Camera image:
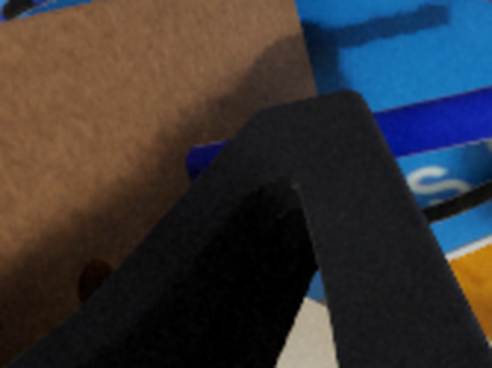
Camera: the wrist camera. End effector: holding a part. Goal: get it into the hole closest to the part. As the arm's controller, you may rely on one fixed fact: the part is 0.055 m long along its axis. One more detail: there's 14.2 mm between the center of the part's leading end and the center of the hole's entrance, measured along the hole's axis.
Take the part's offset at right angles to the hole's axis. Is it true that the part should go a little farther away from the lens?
No

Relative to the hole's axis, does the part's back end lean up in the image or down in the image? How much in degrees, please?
Up, 4.1°
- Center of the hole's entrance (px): (98, 287)
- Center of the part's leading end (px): (199, 167)
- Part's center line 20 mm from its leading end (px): (335, 144)
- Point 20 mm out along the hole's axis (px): (216, 296)
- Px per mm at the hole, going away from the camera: 5.0
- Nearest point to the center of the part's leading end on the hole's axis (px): (178, 294)
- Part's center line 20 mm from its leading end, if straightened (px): (333, 155)
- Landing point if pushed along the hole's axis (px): (121, 172)
